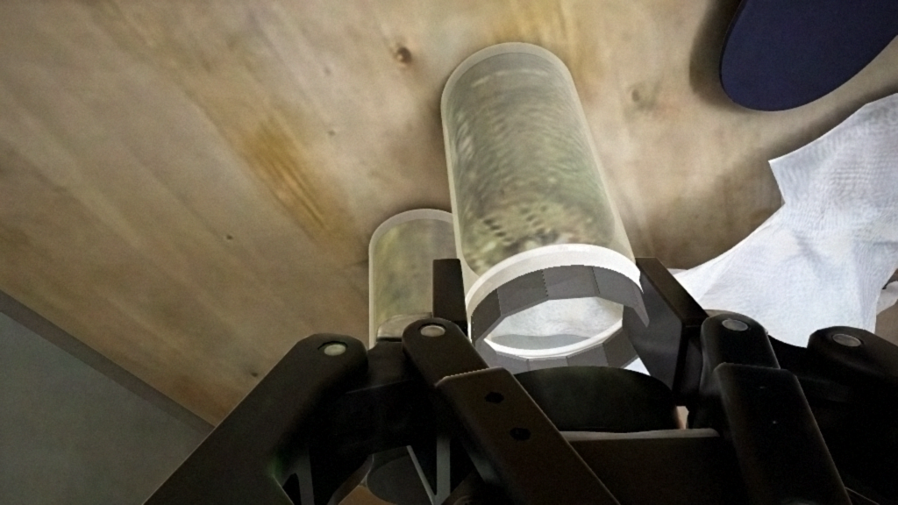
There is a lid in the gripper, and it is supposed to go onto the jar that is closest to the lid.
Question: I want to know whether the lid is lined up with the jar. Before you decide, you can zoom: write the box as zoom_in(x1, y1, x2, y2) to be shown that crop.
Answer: zoom_in(320, 110, 710, 500)
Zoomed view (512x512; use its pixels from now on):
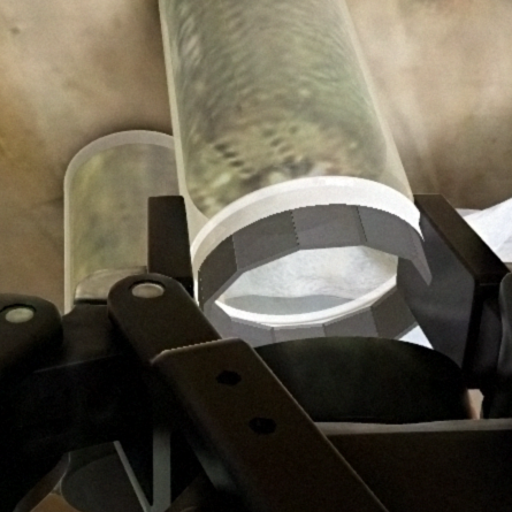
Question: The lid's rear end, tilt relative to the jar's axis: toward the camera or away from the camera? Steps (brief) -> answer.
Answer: If it were straight, the lid would be seen about 64° from end-on
It's seen about 69° from end-on
Its rear end leans 69 - 64 = 5° away from the camera, so its leading end points toward the camera
Answer: away
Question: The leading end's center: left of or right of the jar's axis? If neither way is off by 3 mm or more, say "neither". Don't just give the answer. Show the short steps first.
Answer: Leading end at x=315, y=397, jar at x=317, y=313
Gap along the axis ≈ 16.5 mm
Pushed straight on, it lands at x=297, y=317
Its miss has a component of 20.4 px left
Scale that way ≈ 5.37 px/mm
Offset = 20.4 / 5.37 = 3.8 mm
Answer: left
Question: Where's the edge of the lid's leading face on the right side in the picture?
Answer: x=464, y=380
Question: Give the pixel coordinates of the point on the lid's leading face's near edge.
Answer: x=298, y=338
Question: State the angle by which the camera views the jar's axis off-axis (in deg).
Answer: 59°
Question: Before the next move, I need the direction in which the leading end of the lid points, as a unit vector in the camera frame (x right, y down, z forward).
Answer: [-0.03, -0.82, 0.57]
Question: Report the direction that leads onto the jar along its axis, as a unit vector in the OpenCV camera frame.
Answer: [-0.09, -0.75, 0.66]
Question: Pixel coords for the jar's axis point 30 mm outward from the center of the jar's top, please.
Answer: x=355, y=468
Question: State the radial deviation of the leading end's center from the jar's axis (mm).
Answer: 3.8 mm
